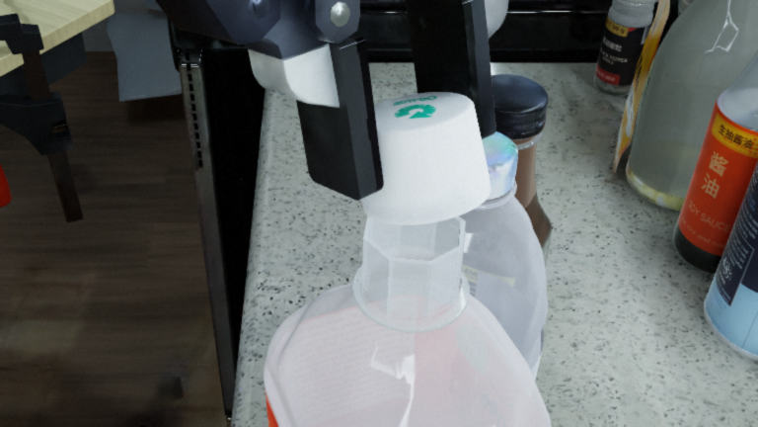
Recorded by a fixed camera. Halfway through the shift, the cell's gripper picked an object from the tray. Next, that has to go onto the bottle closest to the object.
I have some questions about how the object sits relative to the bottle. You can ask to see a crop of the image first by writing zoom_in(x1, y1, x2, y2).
zoom_in(310, 70, 550, 310)
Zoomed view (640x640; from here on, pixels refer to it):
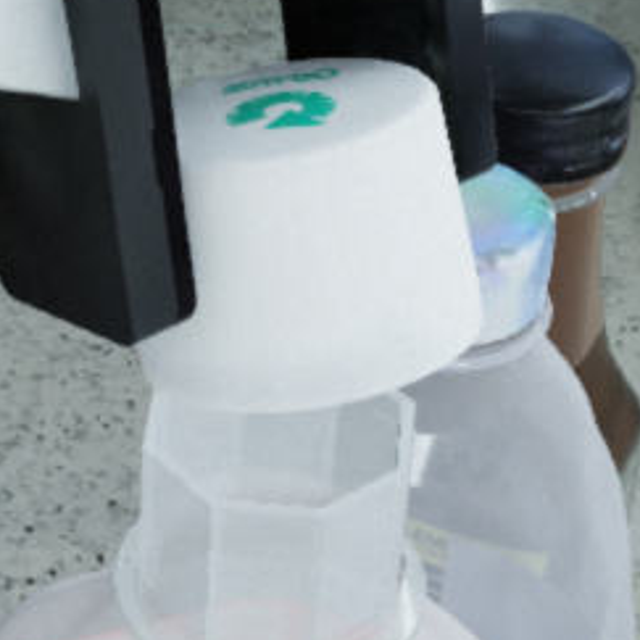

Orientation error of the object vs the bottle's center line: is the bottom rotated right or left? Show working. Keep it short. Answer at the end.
Bottom at [311, 340]
20 mm back along its center line: [276, 142]
If it were straight, that would be at [325, 165]
The difference has a component of 51.2 px left
At about 11.03 px/mm, that's 51.2 / 11.03 = 4.6 mm
Its rear end leans asin(4.6 / 20) = 13° that way, so its bottom points right
=> right

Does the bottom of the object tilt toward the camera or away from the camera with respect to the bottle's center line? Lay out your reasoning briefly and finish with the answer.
If it were straight, the object would be seen about 52° from end-on
It's seen about 67° from end-on
Its rear end leans 67 - 52 = 15° away from the camera, so its bottom points toward the camera
=> toward

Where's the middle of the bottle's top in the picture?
[281, 424]

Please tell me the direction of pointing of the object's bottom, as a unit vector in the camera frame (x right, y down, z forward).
[0.18, 0.90, 0.40]

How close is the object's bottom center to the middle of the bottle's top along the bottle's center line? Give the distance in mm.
10.4 mm

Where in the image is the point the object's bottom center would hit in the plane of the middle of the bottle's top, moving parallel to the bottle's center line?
[304, 423]
